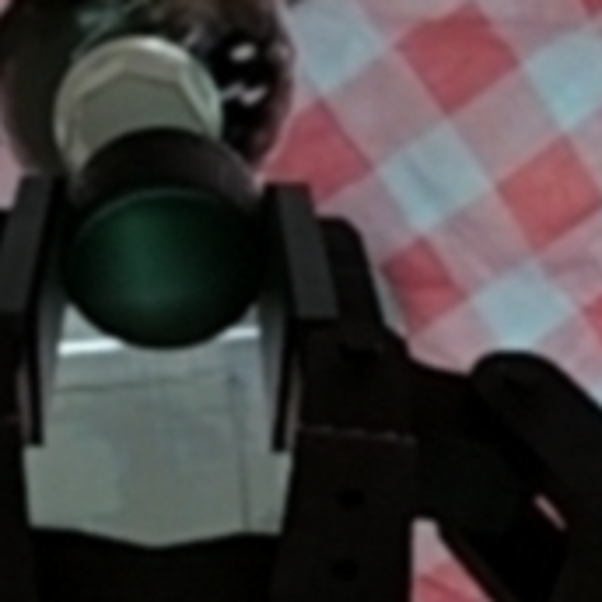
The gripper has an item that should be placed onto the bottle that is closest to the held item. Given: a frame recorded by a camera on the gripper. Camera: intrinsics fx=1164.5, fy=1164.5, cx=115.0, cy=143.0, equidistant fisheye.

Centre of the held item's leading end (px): (164, 211)
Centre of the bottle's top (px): (135, 144)
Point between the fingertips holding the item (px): (162, 255)
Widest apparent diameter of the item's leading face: 193 px
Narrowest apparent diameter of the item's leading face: 166 px
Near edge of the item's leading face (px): (167, 124)
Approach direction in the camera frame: [0.04, -0.28, 0.96]
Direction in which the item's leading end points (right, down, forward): [0.05, -0.46, 0.89]
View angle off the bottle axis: 16°
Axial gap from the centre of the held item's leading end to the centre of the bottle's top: 10.5 mm
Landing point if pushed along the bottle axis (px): (164, 189)
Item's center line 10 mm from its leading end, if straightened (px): (164, 234)
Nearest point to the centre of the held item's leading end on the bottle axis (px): (134, 164)
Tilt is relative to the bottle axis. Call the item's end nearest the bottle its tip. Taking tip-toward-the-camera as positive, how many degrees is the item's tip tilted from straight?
11 degrees
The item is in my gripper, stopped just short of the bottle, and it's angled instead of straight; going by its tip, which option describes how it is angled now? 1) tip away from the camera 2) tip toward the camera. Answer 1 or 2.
2
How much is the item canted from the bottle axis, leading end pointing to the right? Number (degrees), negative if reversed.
0
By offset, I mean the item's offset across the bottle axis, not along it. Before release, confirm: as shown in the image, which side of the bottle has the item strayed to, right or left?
Right
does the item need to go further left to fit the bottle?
yes
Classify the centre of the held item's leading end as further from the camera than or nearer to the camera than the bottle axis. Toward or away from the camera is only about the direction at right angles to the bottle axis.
Further
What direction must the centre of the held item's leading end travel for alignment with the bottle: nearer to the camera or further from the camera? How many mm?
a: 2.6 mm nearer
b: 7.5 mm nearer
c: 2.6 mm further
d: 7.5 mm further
b
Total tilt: 11°
